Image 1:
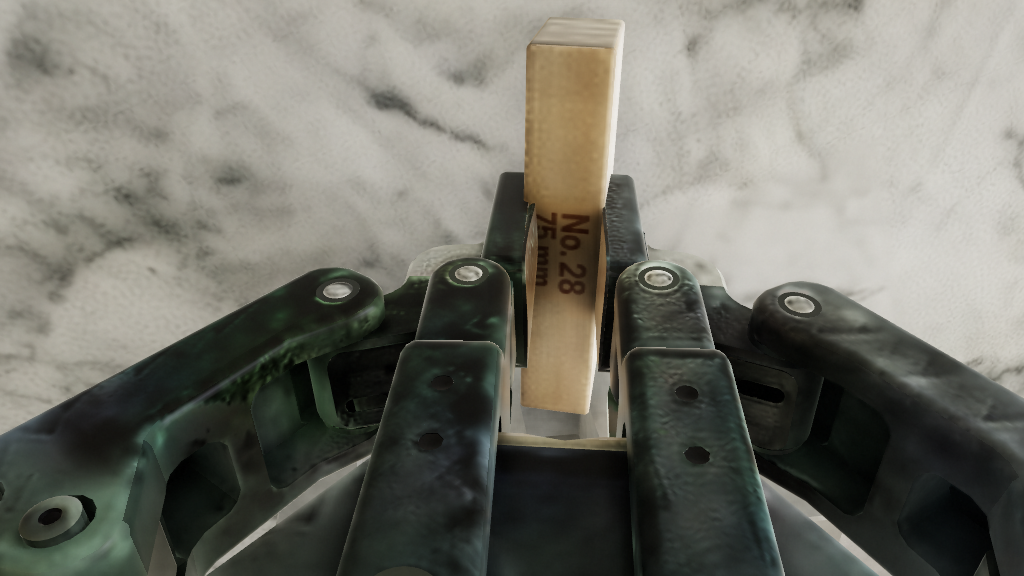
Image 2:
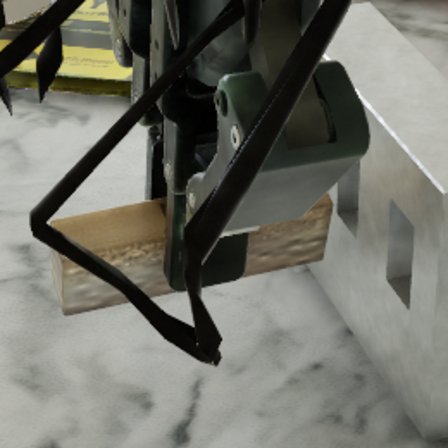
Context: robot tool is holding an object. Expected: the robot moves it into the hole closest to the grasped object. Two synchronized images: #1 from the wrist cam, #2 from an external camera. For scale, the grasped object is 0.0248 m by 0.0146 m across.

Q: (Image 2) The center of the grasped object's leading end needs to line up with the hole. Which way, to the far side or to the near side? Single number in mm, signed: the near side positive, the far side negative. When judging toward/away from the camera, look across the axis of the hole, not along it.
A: 6
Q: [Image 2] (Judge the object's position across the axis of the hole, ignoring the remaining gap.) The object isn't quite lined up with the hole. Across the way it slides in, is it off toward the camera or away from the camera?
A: away
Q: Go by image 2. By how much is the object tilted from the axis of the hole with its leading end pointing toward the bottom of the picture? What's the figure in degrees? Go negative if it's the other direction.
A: -1
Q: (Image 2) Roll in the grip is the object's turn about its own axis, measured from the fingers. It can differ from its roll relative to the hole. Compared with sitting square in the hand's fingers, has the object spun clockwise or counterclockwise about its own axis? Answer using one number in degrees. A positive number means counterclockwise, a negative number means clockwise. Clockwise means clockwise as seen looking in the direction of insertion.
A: -7
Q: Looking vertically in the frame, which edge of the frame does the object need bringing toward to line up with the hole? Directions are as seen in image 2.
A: The top edge
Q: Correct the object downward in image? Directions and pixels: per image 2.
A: No
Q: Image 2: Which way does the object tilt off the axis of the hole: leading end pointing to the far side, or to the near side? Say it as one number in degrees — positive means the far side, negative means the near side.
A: -1
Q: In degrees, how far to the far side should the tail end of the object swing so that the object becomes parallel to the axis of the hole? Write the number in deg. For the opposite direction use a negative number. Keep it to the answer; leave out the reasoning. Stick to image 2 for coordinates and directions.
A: -1
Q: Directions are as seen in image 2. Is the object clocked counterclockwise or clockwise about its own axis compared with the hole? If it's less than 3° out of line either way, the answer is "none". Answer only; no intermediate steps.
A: Clockwise
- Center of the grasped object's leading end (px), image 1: (561,377)
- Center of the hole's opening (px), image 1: (560,427)
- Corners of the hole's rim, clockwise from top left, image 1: (517,392), (582,387), (609,466), (535,473)
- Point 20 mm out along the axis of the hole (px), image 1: (565,354)
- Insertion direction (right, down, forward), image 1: [-0.02, 0.85, 0.53]
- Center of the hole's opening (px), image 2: (348,187)
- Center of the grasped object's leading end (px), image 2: (320,214)
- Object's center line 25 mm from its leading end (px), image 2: (235,231)
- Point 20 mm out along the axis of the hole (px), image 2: (280,199)
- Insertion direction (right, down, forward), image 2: [0.93, -0.17, 0.33]
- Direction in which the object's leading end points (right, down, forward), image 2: [0.93, -0.19, 0.32]
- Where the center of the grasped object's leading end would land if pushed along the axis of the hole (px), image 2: (345,209)
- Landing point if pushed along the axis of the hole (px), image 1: (559,402)
